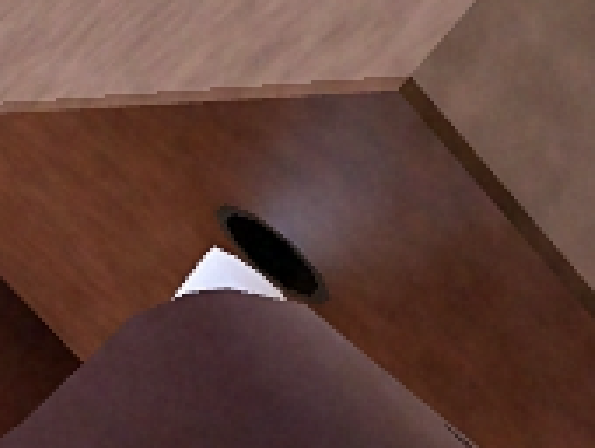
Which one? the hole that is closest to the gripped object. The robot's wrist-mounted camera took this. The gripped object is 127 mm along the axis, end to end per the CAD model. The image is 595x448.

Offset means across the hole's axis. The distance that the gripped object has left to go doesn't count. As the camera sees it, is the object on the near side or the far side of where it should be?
the far side

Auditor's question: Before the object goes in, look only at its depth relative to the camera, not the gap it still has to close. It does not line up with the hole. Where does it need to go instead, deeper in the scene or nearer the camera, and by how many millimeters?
Nearer the camera, 2.4 mm

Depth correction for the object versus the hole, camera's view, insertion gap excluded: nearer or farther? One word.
nearer

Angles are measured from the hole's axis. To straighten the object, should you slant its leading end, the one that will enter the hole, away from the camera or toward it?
away

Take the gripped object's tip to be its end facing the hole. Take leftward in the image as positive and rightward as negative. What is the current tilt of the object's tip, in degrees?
4°

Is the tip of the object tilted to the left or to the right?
The tip is tilted to the left.
